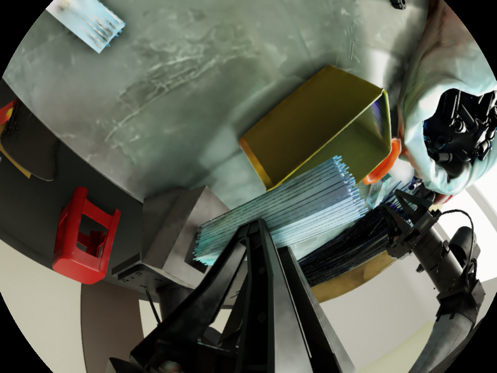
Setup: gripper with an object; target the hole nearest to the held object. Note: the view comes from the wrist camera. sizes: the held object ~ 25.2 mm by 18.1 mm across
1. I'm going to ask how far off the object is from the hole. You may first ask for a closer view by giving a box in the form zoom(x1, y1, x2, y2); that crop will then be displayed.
zoom(120, 140, 330, 350)
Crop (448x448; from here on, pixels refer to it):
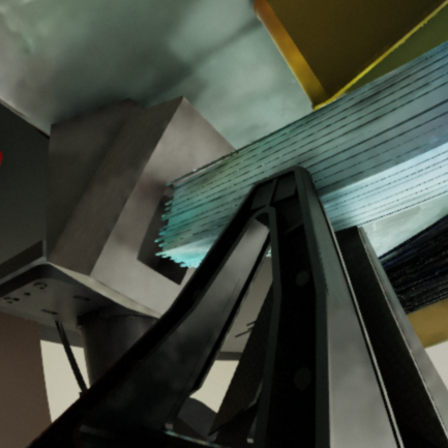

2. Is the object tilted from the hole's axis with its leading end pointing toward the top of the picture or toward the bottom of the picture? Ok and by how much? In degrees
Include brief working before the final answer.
Leading end at (180, 228)
50 mm back along its center line: (308, 178)
If it were straight, that would be at (316, 228)
The difference has a component of 50.5 px toward the top of the picture
At about 4.17 px/mm, that's 50.5 / 4.17 = 12.1 mm
Its rear end leans asin(12.1 / 50) = 14° that way, so its leading end points toward the bottom of the picture
Answer: down, 14°

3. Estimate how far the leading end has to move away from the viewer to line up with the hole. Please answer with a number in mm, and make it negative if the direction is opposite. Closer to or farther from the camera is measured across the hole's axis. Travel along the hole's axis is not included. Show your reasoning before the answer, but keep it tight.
Leading end at (180, 228), hole at (174, 234)
Gap along the axis ≈ 4.1 mm
Pushed straight in, it lands at (172, 228)
Its miss has a component of 1.9 px toward the viewer
Scale that way ≈ 2.43 px/mm
Offset = 1.9 / 2.43 = 0.8 mm
Answer: 0.8

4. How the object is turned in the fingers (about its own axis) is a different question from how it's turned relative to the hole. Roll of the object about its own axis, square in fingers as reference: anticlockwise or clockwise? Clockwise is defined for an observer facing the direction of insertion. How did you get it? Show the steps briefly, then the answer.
Across its leading end, its midline runs from (173, 265) to (187, 195)
Square in the fingers, that would run from (170, 263) to (189, 196)
So it's rolled about 5° anticlockwise
Answer: anticlockwise
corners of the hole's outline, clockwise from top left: (169, 181), (209, 214), (180, 286), (133, 257)
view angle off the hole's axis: 38°
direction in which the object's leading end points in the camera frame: [-0.75, 0.44, 0.49]
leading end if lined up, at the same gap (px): (182, 234)
